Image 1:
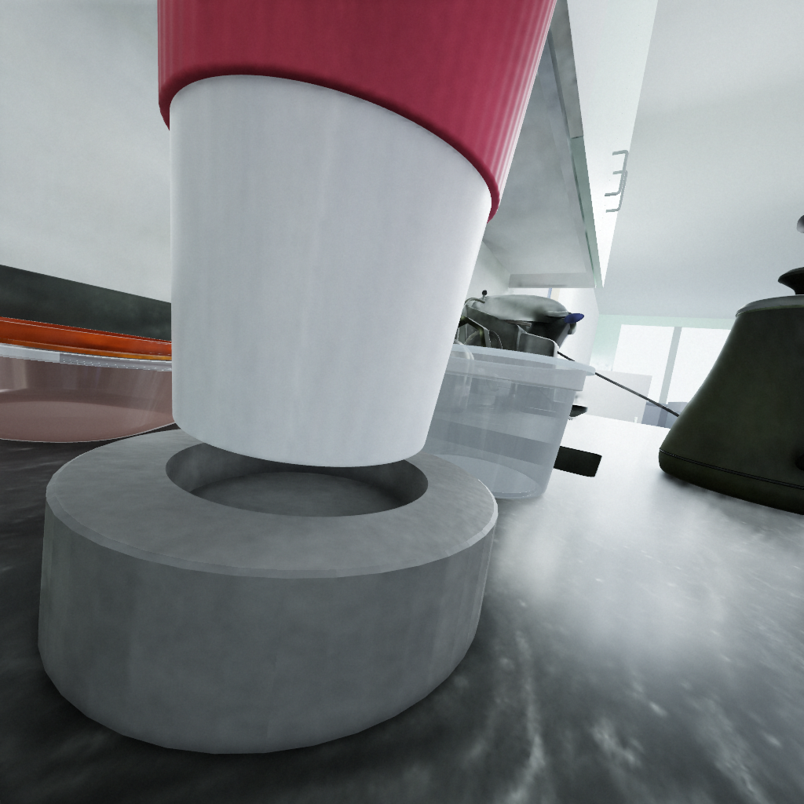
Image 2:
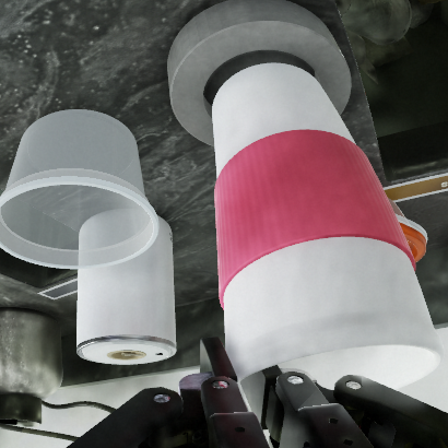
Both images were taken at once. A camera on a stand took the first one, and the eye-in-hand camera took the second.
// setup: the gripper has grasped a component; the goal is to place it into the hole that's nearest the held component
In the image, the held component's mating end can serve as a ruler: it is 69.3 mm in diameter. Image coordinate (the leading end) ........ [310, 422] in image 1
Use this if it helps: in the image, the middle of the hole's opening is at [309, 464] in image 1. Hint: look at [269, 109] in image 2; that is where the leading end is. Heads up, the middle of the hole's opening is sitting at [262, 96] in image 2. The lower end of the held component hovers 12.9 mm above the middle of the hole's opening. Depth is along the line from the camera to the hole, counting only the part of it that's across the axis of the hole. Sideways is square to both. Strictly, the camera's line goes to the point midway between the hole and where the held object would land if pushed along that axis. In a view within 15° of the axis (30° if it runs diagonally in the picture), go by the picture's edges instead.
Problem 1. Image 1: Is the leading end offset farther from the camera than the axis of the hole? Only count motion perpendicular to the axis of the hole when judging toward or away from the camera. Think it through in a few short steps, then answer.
Image 1: leading end at [310, 422], hole at [309, 464]
Image 2: leading end at [269, 109], hole at [262, 96]
Let g be the gap along the axis, d the offset away from image 1's camera, and s the offset to the right in image 1
s ≈ -1.3 mm
In image 1 it looks 12.0 mm out along the axis: 0.96 g + 0.29 d = 12.0
In image 2 it looks 1.8 mm across the axis (right is positive): -0.55 d - 0.83 s = 1.8
Solving: g = 12.9 mm, d = -1.3 mm
So: No

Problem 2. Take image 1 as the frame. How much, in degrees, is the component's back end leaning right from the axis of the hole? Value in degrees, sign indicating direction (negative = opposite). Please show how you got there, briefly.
Leading end at [310, 422]
50 mm back along its center line: [336, 242]
If it were straight, that would be at [332, 246]
The difference has a component of 3.5 px right
At about 3.8 px/mm, that's 3.5 / 3.8 = 0.9 mm
Its back end leans asin(0.9 / 50) = 1° that way, so its leading end points left
So: 1

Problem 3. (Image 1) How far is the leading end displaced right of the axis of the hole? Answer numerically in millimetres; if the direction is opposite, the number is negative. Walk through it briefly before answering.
Leading end at [310, 422], hole at [309, 464]
Gap along the axis ≈ 12.9 mm
Pushed straight in, it lands at [305, 465]
Its miss has a component of 4.4 px left
Scale that way ≈ 3.47 px/mm
Offset = 4.4 / 3.47 = 1.3 mm
So: -1.3

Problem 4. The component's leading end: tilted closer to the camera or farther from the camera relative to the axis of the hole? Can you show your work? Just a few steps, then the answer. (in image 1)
If it were straight, the component would be seen about 80° from end-on
It's seen about 74° from end-on
Its back end leans 80 - 74 = 6° closer to the camera, so its leading end points farther from the camera
So: Farther
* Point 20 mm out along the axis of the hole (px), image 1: [318, 398]
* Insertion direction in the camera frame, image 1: [-0.15, 0.99, 0.09]
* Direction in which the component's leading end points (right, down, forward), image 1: [-0.18, 0.97, 0.17]
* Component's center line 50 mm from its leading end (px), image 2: [288, 169]
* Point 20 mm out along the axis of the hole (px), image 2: [269, 118]
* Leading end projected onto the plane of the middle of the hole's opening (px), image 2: [265, 95]

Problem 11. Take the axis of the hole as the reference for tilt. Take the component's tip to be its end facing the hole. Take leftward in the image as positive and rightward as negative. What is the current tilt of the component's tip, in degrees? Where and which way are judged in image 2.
2°
